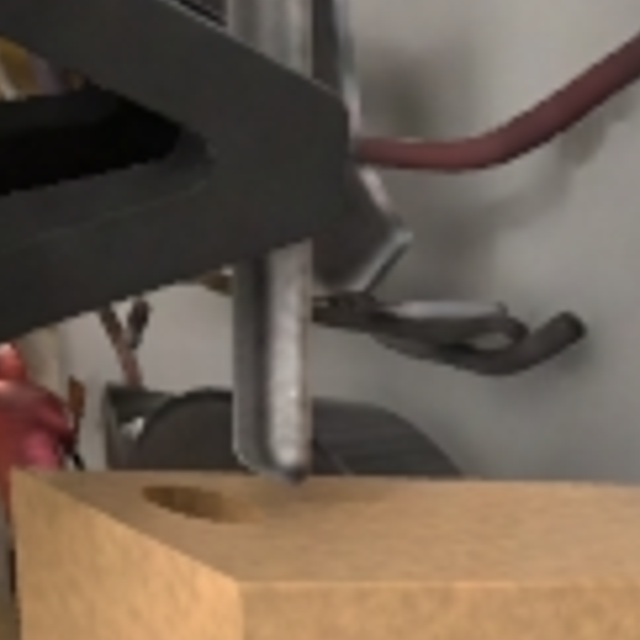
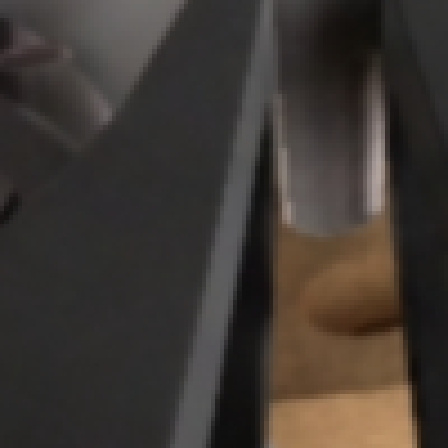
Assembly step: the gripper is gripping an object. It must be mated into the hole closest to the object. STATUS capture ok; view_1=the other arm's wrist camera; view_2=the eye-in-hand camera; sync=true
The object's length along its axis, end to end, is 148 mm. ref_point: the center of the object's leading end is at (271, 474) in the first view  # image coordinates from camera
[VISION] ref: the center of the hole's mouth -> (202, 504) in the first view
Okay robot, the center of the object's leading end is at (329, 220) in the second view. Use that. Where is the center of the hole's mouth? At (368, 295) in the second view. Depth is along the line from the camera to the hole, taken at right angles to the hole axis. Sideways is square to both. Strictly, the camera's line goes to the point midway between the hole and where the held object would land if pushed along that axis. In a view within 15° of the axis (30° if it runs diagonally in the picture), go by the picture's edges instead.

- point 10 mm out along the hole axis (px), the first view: (198, 413)
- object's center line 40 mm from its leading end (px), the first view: (269, 126)
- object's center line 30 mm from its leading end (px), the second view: (324, 64)
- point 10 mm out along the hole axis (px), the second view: (348, 248)
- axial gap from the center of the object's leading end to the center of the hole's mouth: 2.7 mm
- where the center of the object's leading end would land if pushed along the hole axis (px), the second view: (334, 232)
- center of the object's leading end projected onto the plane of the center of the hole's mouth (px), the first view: (271, 497)
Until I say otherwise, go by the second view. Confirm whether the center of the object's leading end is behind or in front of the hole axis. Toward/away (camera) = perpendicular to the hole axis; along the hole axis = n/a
behind
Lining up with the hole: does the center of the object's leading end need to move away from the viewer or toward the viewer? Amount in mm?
toward, 9.5 mm
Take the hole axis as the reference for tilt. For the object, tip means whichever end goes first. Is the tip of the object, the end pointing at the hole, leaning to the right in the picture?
No
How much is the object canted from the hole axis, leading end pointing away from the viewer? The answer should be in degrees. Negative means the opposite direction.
8
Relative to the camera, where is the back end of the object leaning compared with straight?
Toward the camera
